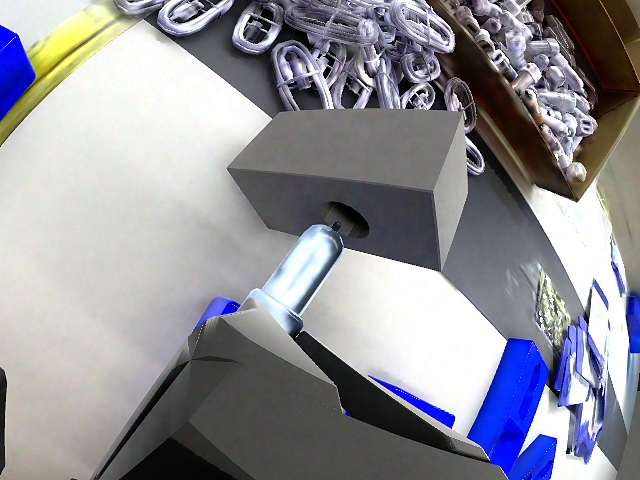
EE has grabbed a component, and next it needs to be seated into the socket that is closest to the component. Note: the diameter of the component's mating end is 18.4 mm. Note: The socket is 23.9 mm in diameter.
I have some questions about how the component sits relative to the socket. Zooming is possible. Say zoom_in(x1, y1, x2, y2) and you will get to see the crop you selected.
zoom_in(210, 170, 400, 360)
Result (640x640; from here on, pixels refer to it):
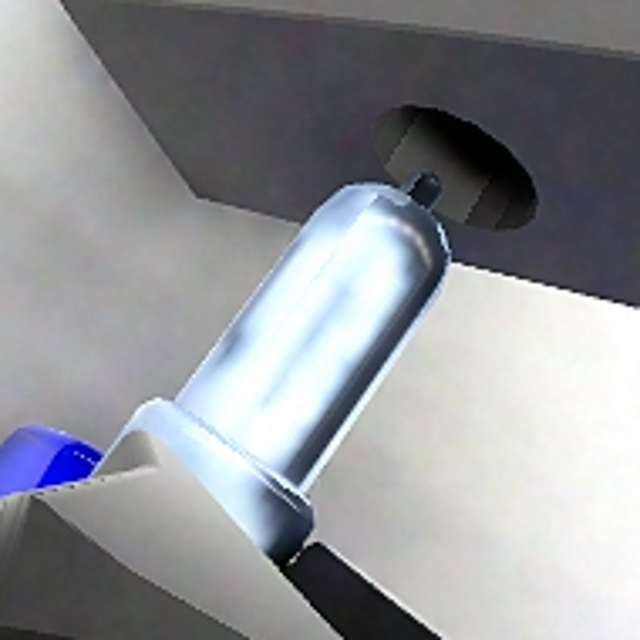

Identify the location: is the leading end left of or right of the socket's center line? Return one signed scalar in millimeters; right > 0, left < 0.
-2.0

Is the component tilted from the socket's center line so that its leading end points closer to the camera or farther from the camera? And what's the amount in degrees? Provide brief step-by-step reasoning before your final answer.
If it were straight, the component would be seen about 61° from end-on
It's seen about 70° from end-on
Its tail end leans 70 - 61 = 9° farther from the camera, so its leading end points closer to the camera
Answer: Closer, 9°

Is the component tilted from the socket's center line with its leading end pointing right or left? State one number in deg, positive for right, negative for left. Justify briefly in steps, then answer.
Leading end at (433, 174)
30 mm back along its center line: (294, 369)
If it were straight, that would be at (312, 370)
The difference has a component of 16.4 px left
At about 8.61 px/mm, that's 16.4 / 8.61 = 1.9 mm
Its tail end leans asin(1.9 / 30) = 4° that way, so its leading end points right
Answer: 4

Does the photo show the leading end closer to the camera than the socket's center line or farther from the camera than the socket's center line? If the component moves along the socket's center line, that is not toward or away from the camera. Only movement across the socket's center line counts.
Closer

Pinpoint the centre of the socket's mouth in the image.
(453, 171)

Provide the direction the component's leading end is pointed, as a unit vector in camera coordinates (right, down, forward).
[0.56, -0.78, 0.26]

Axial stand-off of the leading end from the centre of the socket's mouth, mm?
3.8 mm
